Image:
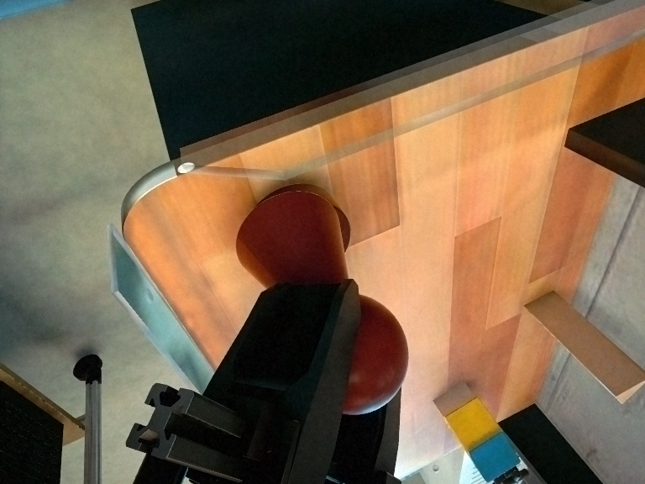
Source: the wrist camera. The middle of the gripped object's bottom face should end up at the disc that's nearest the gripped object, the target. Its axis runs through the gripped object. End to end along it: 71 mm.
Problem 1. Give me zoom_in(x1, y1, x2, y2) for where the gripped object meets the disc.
zoom_in(60, 90, 450, 480)
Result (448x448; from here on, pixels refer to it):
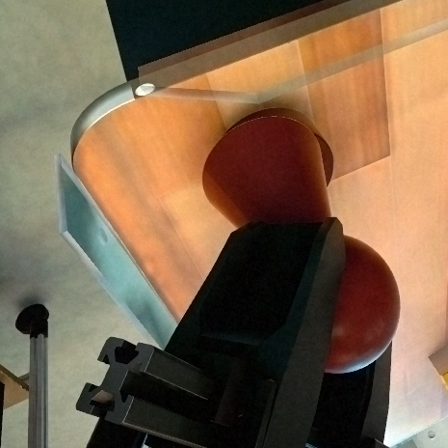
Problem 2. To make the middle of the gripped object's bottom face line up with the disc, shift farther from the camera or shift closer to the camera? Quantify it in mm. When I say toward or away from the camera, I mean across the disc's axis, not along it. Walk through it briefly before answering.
Leading end at (262, 168), disc at (280, 181)
Gap along the axis ≈ 0.5 mm
Pushed straight on, it lands at (261, 167)
Its miss has a component of 21.2 px closer to the camera
Scale that way ≈ 2.27 px/mm
Offset = 21.2 / 2.27 = 9.3 mm
Answer: Farther, 9.3 mm
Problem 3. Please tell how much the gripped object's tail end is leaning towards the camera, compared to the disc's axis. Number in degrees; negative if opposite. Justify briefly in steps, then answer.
If it were straight, the gripped object would be seen about 42° from end-on
It's seen about 41° from end-on
Its tail end leans 42 - 41 = 1° closer to the camera, so its leading end points farther from the camera
Answer: 1
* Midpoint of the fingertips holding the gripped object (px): (329, 256)
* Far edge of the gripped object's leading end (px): (283, 205)
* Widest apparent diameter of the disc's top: 121 px
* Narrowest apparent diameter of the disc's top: 88 px
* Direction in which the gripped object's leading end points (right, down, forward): [-0.37, -0.59, 0.72]
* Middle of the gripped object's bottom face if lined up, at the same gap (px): (280, 182)
